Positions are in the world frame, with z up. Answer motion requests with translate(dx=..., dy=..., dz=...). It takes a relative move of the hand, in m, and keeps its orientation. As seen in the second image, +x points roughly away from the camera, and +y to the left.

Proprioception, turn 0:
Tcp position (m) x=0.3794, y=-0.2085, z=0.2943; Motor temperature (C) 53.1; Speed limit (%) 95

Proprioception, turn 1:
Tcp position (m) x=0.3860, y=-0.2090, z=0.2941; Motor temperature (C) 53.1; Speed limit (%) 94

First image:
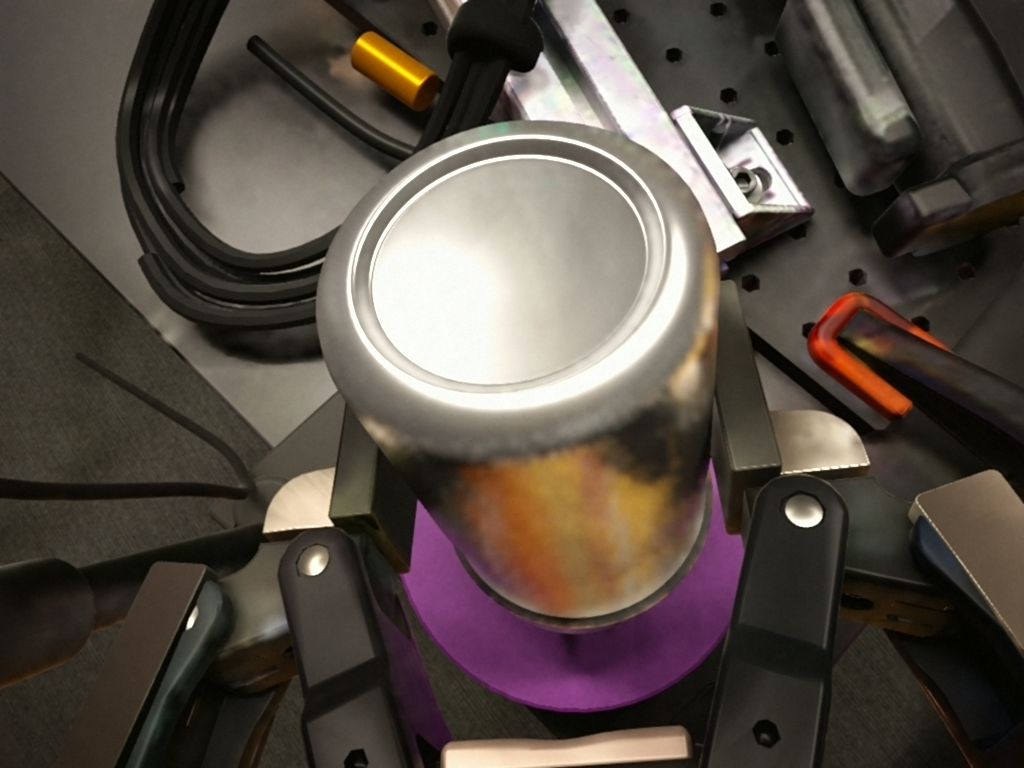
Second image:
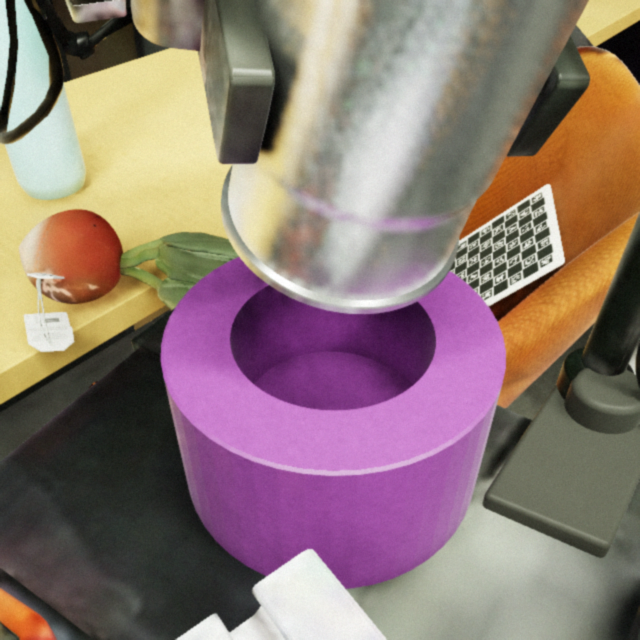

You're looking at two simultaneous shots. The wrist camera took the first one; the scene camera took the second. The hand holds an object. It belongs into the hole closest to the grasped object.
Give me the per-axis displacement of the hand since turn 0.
x=0.0066, y=-0.0005, z=-0.0002
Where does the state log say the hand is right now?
x=0.3860, y=-0.2090, z=0.2941
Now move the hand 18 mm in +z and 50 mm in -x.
translate(dx=-0.0500, dy=0.0000, dz=0.0180)
